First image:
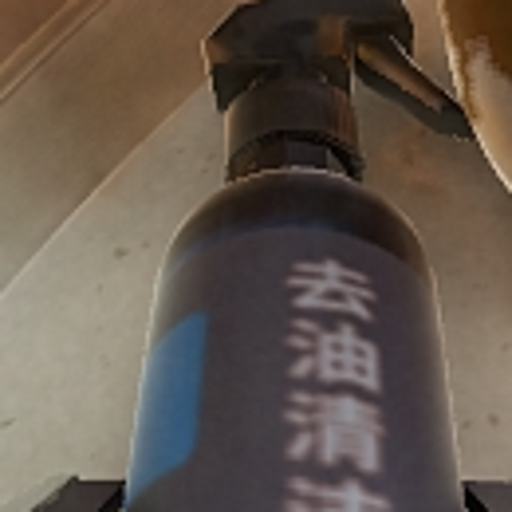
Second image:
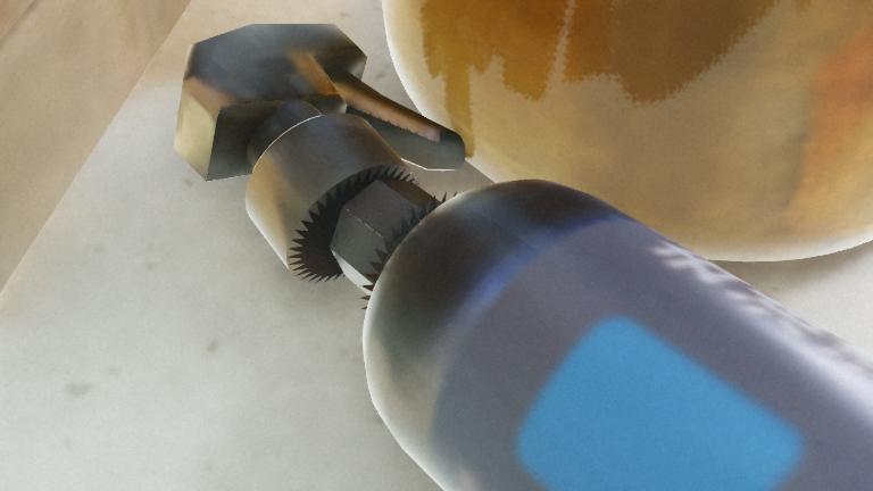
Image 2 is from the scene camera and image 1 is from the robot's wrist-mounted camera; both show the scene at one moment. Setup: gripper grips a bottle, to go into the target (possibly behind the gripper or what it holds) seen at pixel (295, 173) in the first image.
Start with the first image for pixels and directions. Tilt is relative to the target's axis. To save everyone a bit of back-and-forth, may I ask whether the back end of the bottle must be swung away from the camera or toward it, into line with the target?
Away
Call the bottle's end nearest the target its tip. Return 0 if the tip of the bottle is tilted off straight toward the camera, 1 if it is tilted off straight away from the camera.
1
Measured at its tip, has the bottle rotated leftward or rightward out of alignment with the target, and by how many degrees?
Rightward, 3°
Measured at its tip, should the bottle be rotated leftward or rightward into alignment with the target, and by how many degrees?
Leftward, 3°
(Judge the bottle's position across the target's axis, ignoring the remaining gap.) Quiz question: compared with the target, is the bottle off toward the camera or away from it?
Toward it
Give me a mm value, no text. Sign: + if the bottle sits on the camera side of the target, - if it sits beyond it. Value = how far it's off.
4.1
